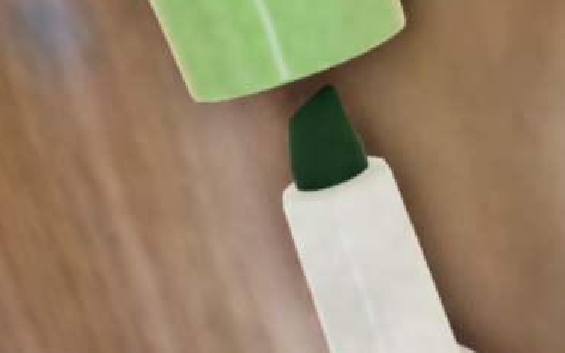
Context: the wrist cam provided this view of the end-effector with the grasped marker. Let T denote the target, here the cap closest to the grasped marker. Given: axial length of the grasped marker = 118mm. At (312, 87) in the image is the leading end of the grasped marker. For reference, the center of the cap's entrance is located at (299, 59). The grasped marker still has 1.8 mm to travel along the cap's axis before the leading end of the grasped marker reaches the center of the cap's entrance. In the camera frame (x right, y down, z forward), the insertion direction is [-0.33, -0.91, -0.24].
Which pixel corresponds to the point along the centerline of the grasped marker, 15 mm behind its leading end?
(379, 280)
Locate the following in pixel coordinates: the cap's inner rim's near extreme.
(305, 74)
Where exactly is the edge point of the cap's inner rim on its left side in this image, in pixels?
(207, 92)
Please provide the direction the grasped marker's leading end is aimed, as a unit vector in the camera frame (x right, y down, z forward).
[-0.31, -0.92, -0.24]
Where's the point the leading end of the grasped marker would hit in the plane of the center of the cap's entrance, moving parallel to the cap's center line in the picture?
(303, 62)
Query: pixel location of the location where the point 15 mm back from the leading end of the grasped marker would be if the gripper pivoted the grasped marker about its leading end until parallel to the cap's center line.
(382, 279)
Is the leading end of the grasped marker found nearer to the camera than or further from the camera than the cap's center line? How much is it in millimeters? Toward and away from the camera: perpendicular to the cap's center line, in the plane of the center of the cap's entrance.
nearer, 1.7 mm
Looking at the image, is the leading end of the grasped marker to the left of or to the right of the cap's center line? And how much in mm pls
right, 0.2 mm
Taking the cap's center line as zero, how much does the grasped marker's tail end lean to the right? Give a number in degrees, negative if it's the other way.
-1
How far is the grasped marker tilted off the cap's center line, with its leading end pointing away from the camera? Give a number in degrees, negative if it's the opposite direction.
0
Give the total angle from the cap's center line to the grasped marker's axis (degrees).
1 degree
